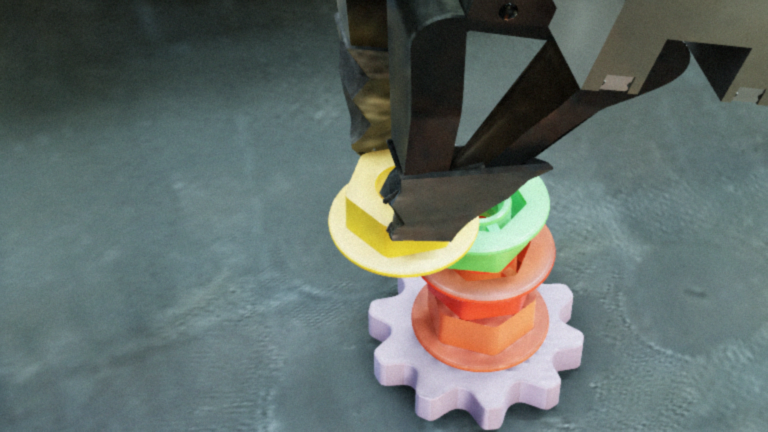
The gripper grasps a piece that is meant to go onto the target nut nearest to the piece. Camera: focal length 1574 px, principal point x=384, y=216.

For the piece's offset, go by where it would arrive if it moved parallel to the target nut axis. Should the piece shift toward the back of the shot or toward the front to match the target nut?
Toward the back

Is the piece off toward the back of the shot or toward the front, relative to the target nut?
Toward the front
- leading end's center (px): x=403, y=223
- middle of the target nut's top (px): x=476, y=197
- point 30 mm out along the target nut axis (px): x=481, y=102
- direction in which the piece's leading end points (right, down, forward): [0.01, 0.69, 0.72]
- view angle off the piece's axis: 43°
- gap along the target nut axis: 0.0039 m
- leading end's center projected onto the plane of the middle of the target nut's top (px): x=403, y=235
